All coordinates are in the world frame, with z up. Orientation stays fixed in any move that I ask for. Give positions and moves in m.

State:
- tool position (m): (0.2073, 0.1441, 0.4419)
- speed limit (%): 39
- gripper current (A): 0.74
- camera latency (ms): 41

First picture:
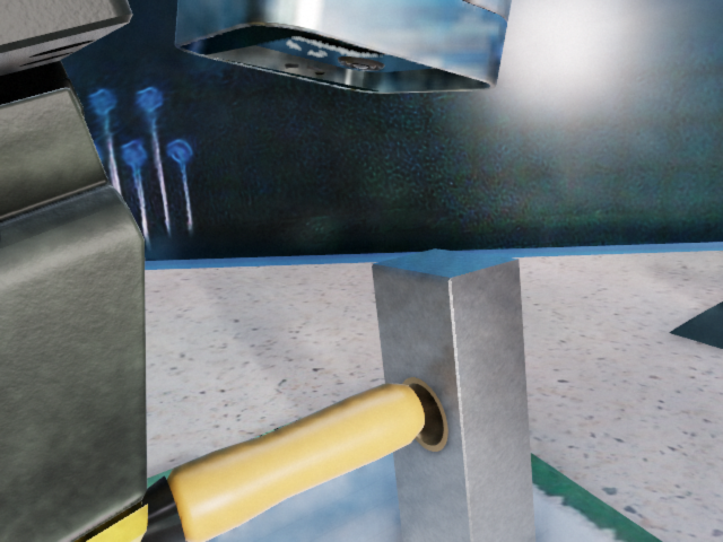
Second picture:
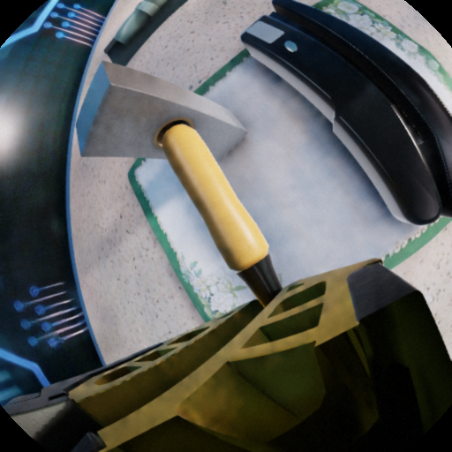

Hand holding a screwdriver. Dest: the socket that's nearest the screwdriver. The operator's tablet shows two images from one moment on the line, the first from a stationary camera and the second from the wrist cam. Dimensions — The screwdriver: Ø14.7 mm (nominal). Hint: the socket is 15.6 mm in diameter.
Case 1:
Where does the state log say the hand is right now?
(0.2073, 0.1441, 0.4419)
